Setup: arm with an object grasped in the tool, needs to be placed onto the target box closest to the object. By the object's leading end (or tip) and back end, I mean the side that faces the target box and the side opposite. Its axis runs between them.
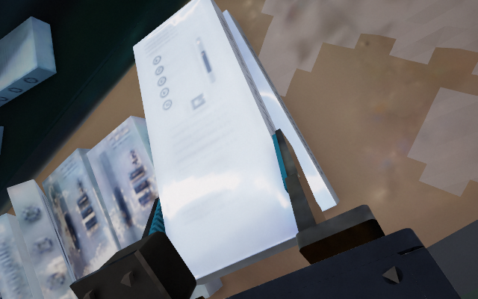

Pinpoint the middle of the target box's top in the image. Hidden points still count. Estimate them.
[238, 121]
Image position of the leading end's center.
[214, 124]
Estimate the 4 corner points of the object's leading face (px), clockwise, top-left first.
[154, 63], [222, 12], [324, 233], [203, 284]
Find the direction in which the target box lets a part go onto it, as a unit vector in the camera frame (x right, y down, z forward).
[0.41, 0.05, 0.91]
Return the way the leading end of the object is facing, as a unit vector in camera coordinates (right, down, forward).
[0.46, 0.32, 0.83]
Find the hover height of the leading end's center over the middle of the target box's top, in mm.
50.6
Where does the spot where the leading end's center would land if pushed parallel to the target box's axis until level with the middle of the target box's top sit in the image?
[240, 131]
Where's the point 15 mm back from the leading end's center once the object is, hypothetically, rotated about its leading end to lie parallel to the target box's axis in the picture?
[205, 121]
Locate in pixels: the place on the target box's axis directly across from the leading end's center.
[212, 113]
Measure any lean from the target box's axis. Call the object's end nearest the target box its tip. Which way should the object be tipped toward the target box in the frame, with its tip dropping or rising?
rising
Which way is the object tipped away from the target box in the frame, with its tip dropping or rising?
dropping
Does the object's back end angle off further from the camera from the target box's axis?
Yes
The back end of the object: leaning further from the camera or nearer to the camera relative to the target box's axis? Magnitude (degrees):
9° further
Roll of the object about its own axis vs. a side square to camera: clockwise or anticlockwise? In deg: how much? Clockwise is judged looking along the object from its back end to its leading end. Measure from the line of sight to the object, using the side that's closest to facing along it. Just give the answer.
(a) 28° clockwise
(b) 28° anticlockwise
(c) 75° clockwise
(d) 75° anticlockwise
a
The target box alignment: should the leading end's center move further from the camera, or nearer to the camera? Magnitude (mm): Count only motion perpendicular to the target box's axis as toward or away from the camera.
4.9 mm further
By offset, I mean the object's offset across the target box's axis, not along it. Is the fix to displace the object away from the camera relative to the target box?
Yes
